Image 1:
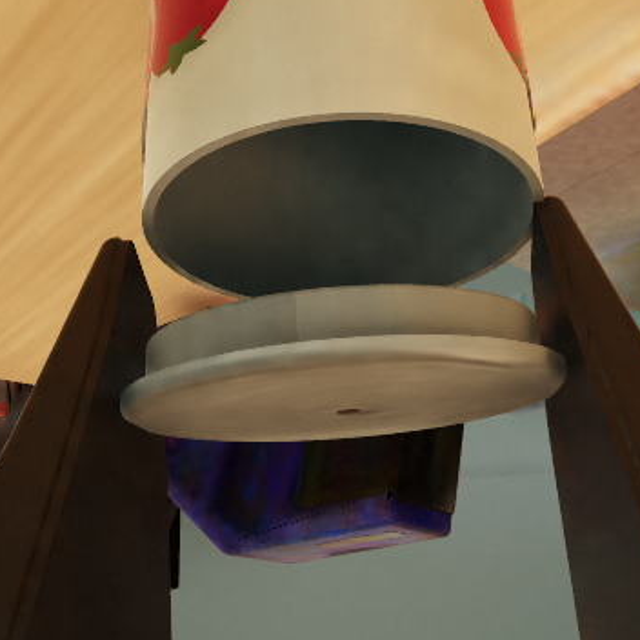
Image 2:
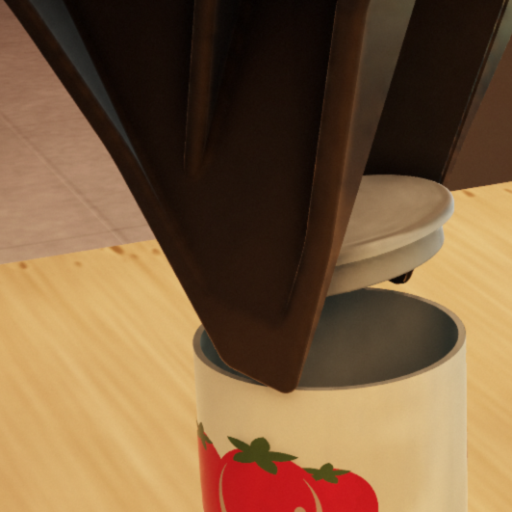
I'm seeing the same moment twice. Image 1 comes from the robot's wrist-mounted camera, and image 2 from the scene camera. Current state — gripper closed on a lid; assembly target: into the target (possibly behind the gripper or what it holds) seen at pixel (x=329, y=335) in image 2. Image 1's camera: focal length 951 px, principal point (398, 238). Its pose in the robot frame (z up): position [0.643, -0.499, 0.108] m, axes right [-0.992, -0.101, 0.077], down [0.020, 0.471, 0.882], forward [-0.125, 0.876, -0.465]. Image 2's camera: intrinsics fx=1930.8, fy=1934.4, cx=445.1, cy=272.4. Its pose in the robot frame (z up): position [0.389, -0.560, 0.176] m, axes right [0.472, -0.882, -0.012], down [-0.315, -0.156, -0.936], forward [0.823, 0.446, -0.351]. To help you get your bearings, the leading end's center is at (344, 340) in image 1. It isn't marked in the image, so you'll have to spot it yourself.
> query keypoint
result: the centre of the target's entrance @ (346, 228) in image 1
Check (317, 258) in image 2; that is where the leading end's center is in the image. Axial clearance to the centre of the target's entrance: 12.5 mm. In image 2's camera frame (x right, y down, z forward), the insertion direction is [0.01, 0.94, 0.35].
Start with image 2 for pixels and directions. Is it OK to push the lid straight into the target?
No. Tilt the lid's back end 8° right and 3° closer to the camera, pivoting on its leading end. Shift the lid 1.5 mm right and 1.9 mm closer to the camera. Then guide it straight in.

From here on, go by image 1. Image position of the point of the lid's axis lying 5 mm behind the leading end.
(347, 387)

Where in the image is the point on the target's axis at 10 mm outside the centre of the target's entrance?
(351, 310)

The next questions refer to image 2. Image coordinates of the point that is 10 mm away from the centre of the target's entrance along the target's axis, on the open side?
(327, 277)

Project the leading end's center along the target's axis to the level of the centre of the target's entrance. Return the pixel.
(320, 331)

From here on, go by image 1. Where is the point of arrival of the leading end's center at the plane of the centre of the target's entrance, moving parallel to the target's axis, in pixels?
(338, 237)
